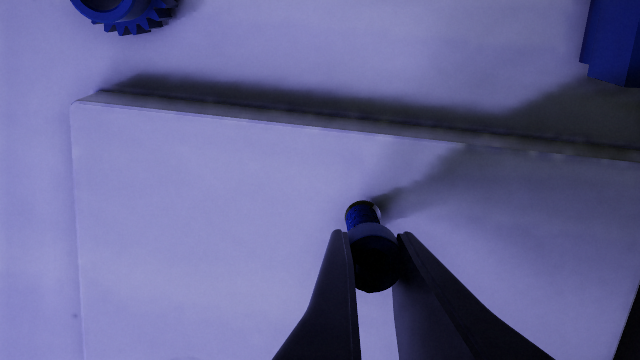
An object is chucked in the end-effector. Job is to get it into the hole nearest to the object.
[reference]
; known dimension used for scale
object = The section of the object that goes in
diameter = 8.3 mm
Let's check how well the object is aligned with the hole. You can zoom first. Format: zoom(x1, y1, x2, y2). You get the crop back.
zoom(300, 140, 430, 270)
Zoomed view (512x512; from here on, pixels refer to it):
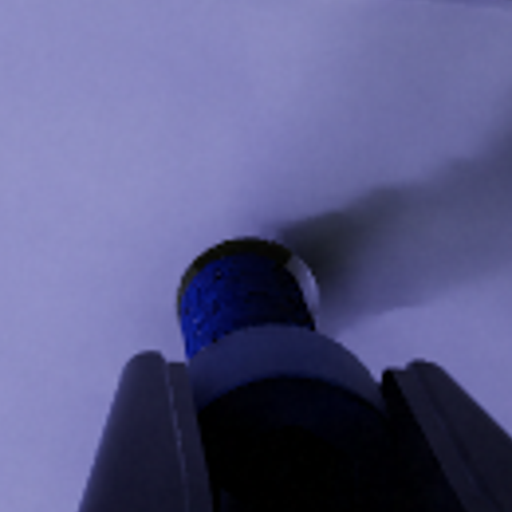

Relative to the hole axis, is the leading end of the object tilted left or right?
left

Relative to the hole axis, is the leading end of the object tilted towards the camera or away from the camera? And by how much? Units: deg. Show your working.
Leading end at (242, 310)
20 mm back along its center line: (268, 431)
If it were straight, that would be at (258, 456)
The difference has a component of 23.1 px towards the camera
At about 16.31 px/mm, that's 23.1 / 16.31 = 1.4 mm
Its rear end leans asin(1.4 / 20) = 4° that way, so its leading end points away from the camera
Answer: away, 4 deg
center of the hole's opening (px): (247, 303)
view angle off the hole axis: 24 deg
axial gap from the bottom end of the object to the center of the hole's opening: 1.4 mm
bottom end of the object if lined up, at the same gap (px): (248, 312)
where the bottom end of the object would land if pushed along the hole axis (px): (241, 302)
